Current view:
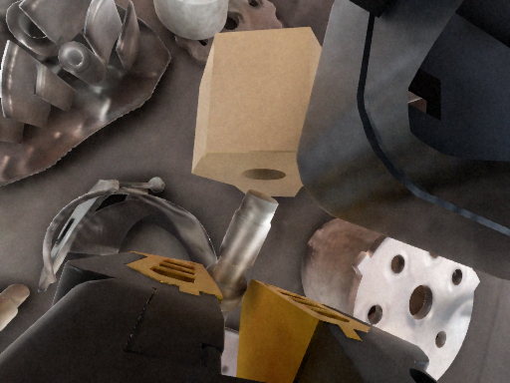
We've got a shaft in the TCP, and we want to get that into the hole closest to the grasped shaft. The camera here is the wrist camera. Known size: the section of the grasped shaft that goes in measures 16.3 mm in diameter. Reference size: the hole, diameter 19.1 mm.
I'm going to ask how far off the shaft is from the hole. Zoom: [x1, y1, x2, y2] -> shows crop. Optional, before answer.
[130, 150, 360, 380]
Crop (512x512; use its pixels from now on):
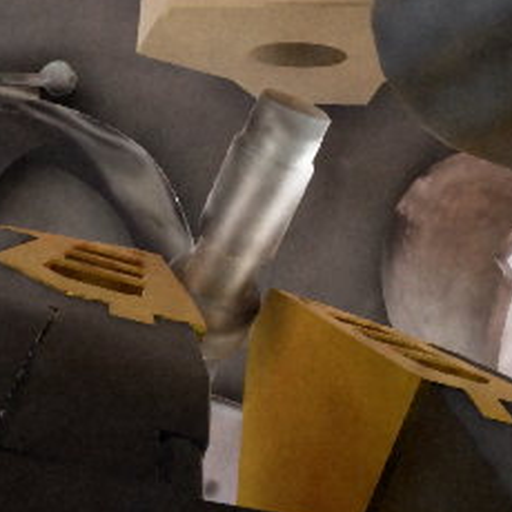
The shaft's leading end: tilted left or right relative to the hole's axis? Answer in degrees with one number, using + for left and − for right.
-22
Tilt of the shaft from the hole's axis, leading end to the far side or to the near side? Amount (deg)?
near side, 19°
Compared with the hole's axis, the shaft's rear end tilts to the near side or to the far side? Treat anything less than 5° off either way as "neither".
far side
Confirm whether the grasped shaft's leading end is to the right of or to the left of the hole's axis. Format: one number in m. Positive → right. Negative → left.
0.000
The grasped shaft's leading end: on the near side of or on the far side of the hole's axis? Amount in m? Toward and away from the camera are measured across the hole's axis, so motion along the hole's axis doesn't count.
near side, 0.002 m
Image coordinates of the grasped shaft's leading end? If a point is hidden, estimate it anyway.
[296, 103]
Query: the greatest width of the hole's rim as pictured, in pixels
100 px
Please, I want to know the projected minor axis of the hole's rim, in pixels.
25 px
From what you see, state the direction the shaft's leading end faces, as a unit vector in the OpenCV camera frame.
[0.40, -0.90, -0.16]
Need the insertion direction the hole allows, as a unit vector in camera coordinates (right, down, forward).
[0.04, -0.98, 0.17]
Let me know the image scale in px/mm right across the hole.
5.3
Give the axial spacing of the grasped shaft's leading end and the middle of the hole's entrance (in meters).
0.009 m
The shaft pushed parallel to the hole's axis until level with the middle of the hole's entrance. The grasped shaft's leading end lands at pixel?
[298, 53]
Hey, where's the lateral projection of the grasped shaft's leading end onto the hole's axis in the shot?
[295, 104]
